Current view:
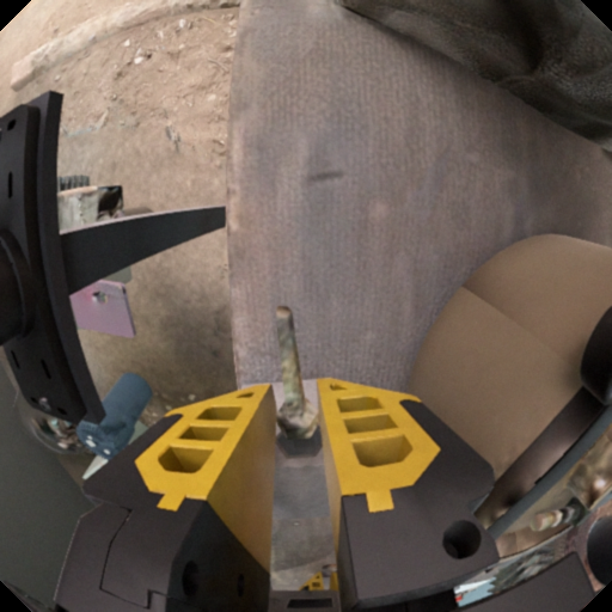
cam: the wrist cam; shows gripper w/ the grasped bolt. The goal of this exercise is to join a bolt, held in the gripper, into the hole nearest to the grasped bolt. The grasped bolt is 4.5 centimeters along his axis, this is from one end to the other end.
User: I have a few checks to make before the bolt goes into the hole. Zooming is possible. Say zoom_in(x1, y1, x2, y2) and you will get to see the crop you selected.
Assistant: zoom_in(210, 200, 500, 490)
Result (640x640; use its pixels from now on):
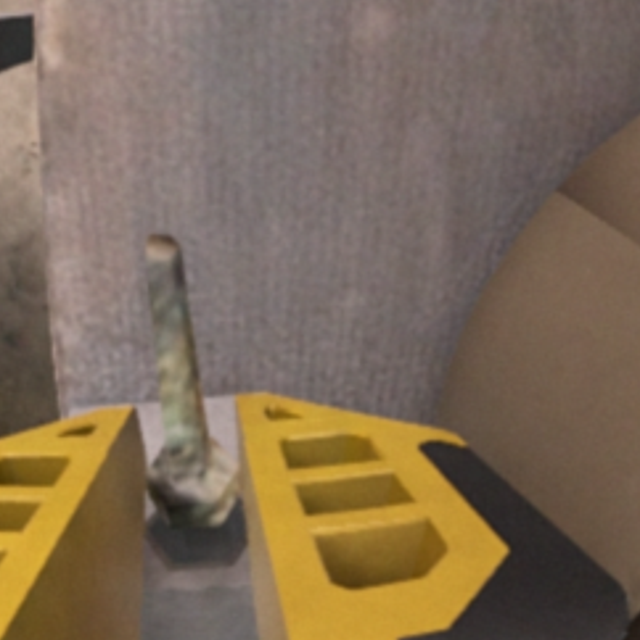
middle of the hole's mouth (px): (200, 526)
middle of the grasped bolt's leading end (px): (194, 494)
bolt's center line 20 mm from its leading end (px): (176, 406)
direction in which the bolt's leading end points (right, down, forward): [0.11, 0.88, 0.47]

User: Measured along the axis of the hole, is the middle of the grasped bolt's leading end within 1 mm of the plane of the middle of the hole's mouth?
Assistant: no
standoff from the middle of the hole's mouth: 15.8 mm
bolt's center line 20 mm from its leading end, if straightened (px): (178, 396)
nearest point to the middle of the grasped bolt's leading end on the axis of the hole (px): (189, 465)

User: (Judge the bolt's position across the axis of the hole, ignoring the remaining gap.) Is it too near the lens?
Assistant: Yes

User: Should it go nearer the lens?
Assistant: No

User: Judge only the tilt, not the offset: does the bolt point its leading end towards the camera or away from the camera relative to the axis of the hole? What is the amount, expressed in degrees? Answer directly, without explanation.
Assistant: 6 degrees away

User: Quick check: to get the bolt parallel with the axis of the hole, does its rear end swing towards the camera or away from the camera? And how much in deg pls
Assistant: 6 degrees away

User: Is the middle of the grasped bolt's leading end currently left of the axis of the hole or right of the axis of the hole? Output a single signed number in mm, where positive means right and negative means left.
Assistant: 0.1
